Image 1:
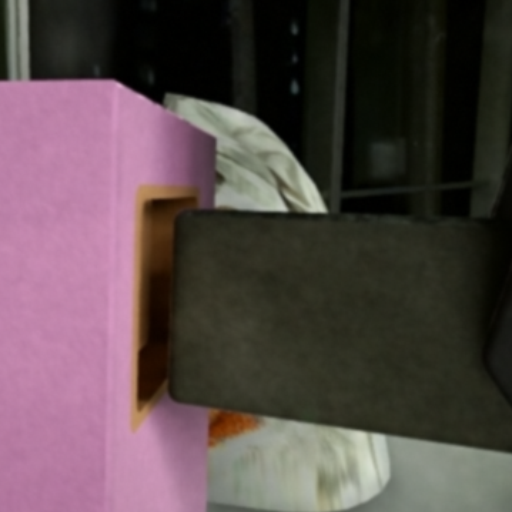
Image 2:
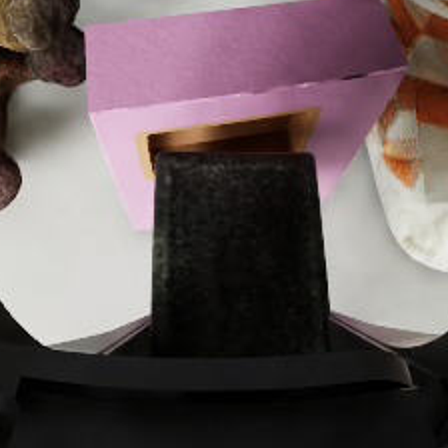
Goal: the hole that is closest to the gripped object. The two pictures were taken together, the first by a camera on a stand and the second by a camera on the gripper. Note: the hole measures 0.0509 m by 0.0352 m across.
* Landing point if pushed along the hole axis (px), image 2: [227, 147]
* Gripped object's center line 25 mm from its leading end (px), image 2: [234, 244]
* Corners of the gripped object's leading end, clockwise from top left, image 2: [156, 147], [315, 149], [294, 185], [158, 184]

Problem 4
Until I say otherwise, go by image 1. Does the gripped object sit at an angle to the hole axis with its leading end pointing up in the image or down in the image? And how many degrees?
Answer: Up, 1°
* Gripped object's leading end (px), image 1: [211, 292]
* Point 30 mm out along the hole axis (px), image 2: [245, 234]
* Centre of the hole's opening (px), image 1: [172, 286]

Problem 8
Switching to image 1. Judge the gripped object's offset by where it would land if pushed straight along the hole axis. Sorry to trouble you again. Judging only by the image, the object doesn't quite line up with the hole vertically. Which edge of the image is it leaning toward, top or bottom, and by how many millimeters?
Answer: Bottom, 0.7 mm
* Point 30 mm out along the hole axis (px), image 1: [328, 295]

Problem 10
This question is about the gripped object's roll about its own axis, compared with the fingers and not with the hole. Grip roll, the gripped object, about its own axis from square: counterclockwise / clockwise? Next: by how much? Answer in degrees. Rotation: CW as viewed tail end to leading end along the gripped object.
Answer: Clockwise, 6°

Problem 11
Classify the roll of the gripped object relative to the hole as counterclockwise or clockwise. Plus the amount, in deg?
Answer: Clockwise, 3°

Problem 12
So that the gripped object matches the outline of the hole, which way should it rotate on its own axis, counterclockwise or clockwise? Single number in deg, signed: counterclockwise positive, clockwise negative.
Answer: 3
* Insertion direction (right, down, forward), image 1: [-0.98, -0.04, 0.21]

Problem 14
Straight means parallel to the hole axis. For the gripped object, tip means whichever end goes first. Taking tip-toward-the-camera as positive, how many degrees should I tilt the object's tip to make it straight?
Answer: 9 degrees

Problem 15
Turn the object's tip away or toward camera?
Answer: toward

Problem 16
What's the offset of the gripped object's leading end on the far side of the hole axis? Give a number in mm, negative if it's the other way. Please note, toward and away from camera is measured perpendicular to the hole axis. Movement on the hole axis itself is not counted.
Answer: 0.1
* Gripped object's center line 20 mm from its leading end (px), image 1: [314, 300]
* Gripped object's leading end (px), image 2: [231, 169]
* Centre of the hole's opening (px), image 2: [227, 147]
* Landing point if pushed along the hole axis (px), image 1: [172, 290]
